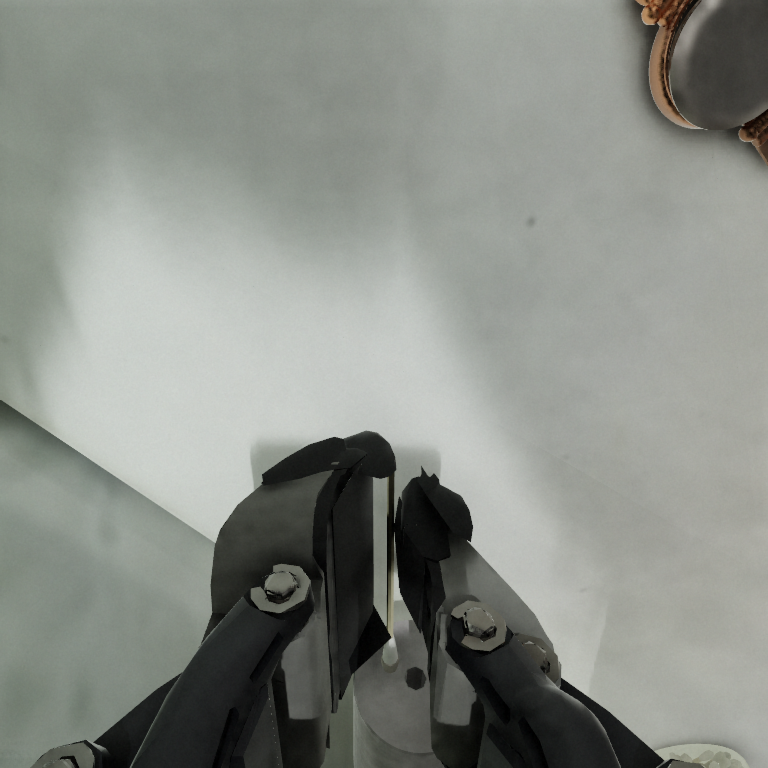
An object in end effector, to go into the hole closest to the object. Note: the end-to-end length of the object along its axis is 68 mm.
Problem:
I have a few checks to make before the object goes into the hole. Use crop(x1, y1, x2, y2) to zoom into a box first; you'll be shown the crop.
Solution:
crop(320, 570, 450, 700)
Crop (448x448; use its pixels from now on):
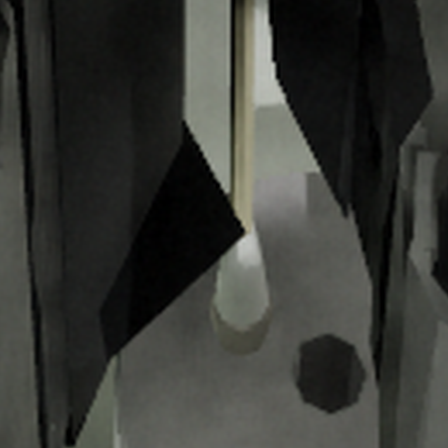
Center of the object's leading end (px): [241, 346]
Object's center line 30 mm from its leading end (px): [242, 62]
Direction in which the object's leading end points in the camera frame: [0.00, 0.97, 0.24]
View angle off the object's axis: 42°
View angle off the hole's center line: 28°
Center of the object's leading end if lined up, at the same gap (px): [332, 342]
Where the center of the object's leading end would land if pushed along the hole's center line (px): [239, 376]

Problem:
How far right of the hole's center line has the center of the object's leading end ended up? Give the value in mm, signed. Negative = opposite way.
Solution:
-8

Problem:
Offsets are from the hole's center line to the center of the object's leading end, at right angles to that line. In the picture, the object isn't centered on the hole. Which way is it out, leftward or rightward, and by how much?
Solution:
Leftward, 8 mm

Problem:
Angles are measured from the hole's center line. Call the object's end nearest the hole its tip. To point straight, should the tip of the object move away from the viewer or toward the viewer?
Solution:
away

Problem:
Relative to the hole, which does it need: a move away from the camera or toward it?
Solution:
away

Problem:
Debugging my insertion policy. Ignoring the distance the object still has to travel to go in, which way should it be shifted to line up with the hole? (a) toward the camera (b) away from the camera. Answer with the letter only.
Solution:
b

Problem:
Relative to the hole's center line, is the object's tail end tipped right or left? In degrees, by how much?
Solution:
Left, 4°

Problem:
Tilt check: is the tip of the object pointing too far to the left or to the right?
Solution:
right
